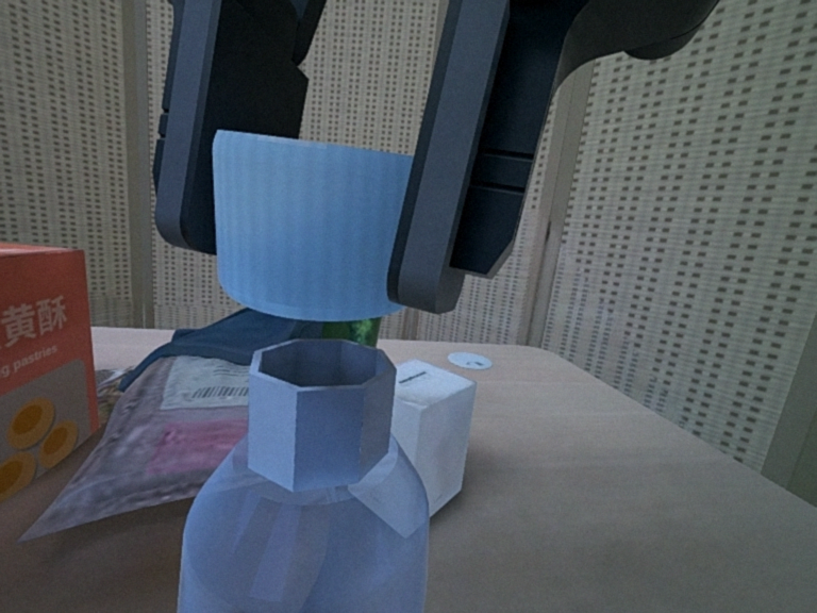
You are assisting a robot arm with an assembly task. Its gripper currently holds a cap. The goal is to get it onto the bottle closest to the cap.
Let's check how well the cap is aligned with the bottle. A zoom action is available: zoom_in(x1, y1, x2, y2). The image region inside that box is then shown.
zoom_in(180, 70, 600, 490)
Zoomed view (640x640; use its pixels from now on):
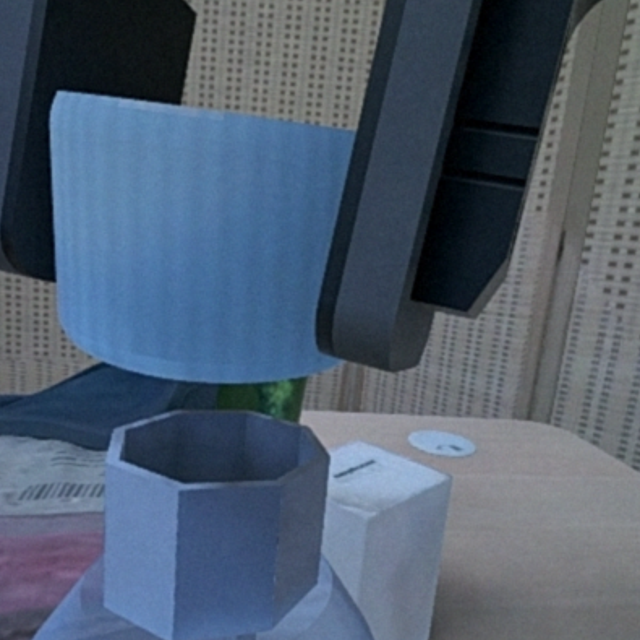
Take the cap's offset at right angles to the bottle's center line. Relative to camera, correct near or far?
Far
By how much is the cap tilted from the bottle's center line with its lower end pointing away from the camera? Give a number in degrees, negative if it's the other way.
+10
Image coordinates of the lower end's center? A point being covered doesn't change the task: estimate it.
(223, 322)
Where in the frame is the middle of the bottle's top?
(220, 442)
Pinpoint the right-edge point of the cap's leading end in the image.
(363, 330)
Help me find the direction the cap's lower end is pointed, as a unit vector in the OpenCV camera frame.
[-0.12, 0.92, 0.38]
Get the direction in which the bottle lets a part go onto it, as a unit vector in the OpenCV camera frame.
[-0.10, 0.97, 0.20]
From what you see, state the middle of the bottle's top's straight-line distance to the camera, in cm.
7.3 cm
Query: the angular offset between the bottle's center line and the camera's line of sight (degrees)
69°
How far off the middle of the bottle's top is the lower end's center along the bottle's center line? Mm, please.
16.2 mm
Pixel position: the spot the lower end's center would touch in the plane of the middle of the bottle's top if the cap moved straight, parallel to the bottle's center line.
(216, 452)
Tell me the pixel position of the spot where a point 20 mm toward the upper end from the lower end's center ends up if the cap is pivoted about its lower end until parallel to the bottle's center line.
(233, 141)
